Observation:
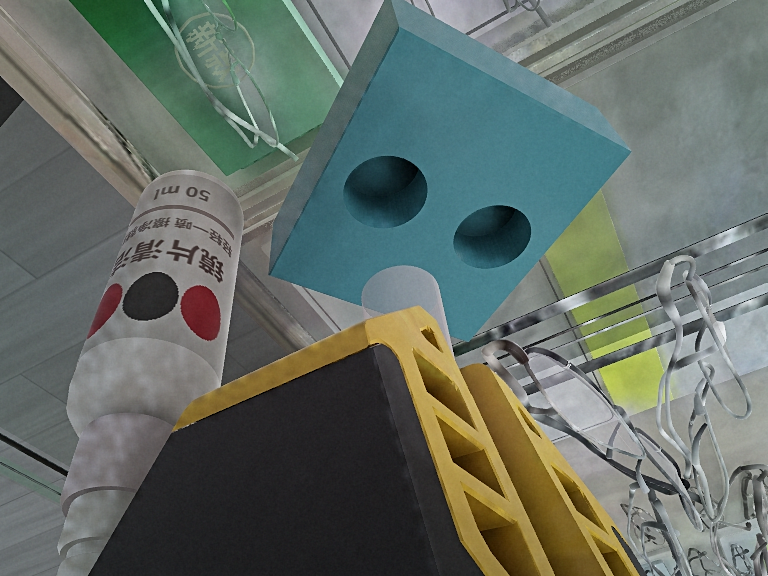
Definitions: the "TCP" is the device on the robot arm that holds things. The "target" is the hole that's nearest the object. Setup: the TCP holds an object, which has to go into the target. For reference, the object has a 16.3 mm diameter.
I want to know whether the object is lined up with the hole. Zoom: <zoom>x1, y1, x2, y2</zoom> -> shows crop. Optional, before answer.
<zoom>260, 110, 520, 370</zoom>
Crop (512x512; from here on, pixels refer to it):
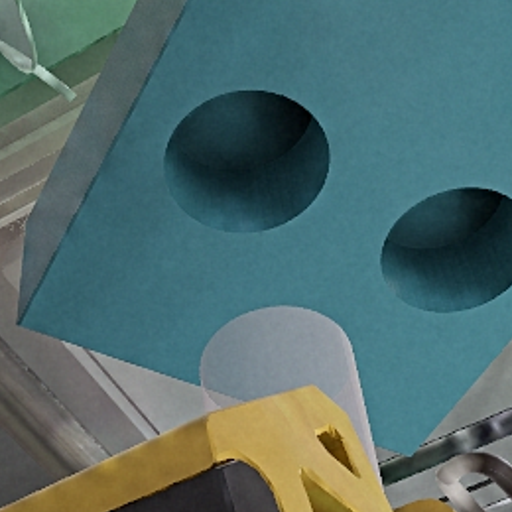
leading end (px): (276, 366)
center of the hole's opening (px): (247, 164)
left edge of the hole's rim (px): (164, 177)
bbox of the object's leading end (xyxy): [199, 306, 352, 421]
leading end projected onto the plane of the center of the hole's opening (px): (250, 194)

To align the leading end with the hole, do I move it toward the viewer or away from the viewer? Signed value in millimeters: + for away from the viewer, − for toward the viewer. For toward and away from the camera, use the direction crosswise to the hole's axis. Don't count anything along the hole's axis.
-4

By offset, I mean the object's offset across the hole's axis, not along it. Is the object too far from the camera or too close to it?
Too far from the camera, by 4 mm.

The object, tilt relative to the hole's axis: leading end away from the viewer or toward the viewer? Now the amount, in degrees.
0°

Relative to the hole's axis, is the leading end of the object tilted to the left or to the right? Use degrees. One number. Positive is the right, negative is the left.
0
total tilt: 0°
